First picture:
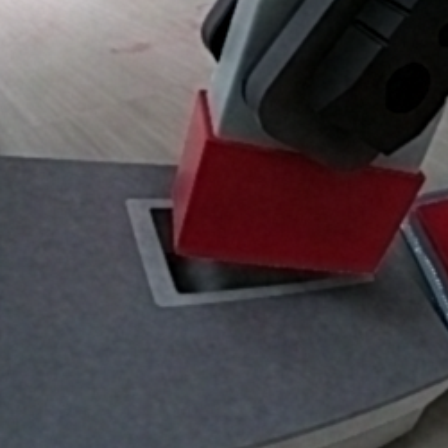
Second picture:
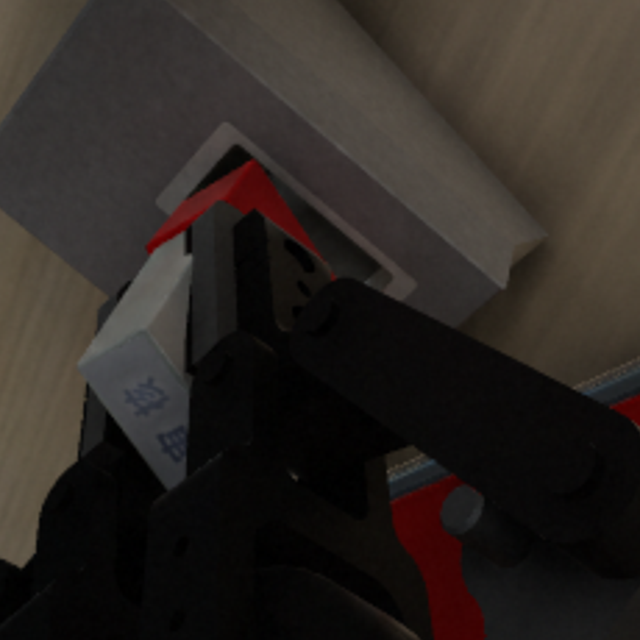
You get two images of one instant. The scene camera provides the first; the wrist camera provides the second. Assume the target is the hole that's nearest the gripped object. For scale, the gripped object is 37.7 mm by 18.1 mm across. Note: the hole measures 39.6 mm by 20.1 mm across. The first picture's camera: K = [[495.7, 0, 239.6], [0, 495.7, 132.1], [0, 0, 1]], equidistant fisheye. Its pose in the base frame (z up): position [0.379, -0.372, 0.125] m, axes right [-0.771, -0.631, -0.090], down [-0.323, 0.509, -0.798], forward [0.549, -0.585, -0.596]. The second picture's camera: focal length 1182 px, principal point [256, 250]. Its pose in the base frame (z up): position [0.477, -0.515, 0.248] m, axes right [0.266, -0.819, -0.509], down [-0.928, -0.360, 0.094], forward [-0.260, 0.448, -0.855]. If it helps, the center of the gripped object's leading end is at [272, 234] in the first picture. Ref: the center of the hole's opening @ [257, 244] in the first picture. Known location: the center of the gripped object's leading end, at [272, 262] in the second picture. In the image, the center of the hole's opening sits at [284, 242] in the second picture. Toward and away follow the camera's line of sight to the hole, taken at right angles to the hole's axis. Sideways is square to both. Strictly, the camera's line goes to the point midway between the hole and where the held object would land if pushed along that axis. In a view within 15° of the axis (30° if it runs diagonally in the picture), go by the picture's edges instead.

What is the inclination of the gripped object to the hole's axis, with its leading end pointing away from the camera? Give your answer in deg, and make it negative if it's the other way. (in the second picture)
8
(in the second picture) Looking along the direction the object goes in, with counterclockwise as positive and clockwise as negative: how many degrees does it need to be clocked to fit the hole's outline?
16°
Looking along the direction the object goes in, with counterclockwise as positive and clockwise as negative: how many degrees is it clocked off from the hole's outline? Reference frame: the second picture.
-16°
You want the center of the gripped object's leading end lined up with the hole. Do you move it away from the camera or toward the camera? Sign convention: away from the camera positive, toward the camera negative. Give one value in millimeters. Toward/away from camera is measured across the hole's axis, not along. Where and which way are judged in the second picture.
-2.0
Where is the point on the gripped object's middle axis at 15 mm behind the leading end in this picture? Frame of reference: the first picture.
[299, 167]
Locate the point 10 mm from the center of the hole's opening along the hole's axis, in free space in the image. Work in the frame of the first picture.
[278, 208]
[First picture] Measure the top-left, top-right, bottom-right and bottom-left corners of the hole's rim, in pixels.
[148, 207], [314, 206], [357, 274], [177, 294]
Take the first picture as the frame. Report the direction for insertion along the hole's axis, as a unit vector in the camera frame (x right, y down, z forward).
[-0.35, 0.78, 0.51]
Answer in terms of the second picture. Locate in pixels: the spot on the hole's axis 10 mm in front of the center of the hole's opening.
[270, 268]
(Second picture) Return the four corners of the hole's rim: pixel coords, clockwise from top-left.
[235, 141], [396, 277], [330, 337], [175, 209]
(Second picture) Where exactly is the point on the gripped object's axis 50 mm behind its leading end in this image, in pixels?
[204, 389]
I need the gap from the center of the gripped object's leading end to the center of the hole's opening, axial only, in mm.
5.1 mm
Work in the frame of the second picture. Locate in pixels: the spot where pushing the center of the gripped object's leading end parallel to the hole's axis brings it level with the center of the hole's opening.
[279, 249]
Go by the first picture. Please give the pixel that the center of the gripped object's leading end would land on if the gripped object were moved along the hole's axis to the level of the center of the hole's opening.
[262, 251]
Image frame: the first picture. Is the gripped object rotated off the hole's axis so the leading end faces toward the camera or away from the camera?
Toward
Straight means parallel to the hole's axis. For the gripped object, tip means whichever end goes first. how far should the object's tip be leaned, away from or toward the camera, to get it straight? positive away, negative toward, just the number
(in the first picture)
+4°
